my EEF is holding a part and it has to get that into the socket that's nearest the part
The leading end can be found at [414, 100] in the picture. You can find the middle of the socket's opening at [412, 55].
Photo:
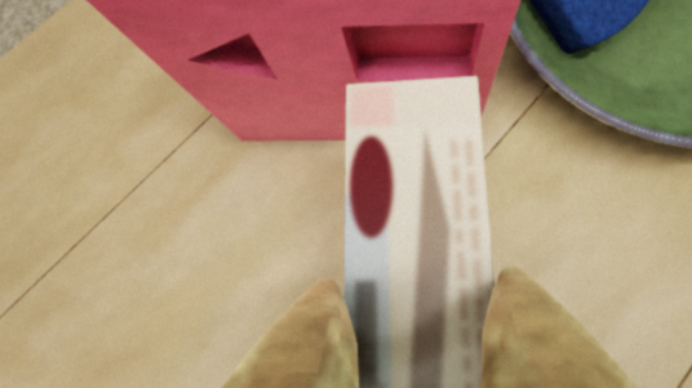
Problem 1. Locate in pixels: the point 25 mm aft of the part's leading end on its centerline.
[416, 160]

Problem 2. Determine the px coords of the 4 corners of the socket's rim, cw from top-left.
[340, 26], [484, 23], [471, 79], [356, 81]

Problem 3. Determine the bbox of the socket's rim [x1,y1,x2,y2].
[340, 23, 484, 81]

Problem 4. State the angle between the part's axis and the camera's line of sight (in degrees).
67

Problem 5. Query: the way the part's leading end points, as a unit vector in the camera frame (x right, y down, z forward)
[-0.02, -0.96, 0.29]

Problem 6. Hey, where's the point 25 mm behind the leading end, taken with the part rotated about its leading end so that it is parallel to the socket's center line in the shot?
[414, 160]

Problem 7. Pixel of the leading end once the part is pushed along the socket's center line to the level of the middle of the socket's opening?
[413, 58]

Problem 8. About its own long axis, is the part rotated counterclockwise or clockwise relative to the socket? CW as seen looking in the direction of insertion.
Counterclockwise

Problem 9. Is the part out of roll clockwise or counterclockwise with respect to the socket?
Counterclockwise

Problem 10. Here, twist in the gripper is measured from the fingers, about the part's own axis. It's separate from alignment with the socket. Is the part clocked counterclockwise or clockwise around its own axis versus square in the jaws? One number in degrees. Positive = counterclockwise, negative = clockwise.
2

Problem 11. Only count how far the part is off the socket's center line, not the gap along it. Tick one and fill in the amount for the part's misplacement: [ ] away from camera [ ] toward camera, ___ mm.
Away from camera, 1.9 mm

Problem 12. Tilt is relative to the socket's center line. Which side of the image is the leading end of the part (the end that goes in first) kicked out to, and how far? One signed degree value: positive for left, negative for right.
2°

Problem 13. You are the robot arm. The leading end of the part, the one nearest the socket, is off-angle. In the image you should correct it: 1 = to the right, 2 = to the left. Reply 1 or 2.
1

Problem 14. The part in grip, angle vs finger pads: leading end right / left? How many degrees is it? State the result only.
1° right
